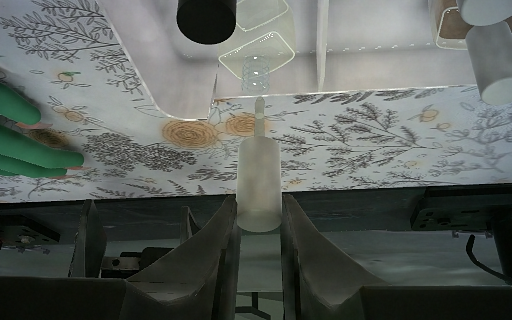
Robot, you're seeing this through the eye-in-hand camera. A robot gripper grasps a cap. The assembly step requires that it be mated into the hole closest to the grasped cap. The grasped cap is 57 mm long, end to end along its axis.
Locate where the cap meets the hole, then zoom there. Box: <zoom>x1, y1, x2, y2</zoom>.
<zoom>220, 70, 320, 170</zoom>
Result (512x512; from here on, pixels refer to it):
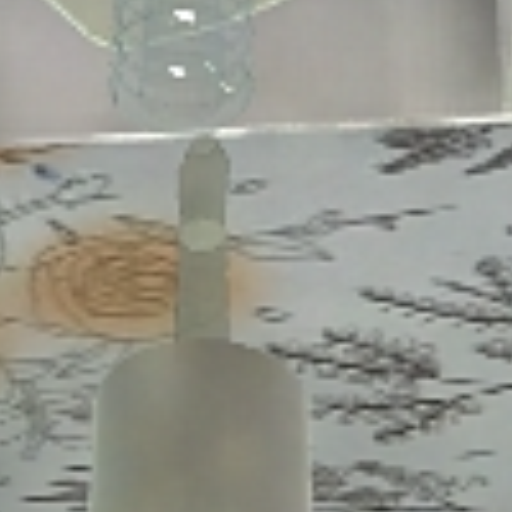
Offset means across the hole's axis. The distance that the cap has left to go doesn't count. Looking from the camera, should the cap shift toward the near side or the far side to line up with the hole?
Near side
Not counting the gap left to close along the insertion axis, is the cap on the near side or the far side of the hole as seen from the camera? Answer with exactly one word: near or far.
far
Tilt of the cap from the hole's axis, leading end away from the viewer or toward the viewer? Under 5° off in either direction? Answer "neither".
Away
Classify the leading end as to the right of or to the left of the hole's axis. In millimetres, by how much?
Right, 1.9 mm
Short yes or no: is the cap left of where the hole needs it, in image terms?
No
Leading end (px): x=203, y=143
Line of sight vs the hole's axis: 52°
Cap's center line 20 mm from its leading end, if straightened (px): x=198, y=358
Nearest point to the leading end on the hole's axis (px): x=180, y=127
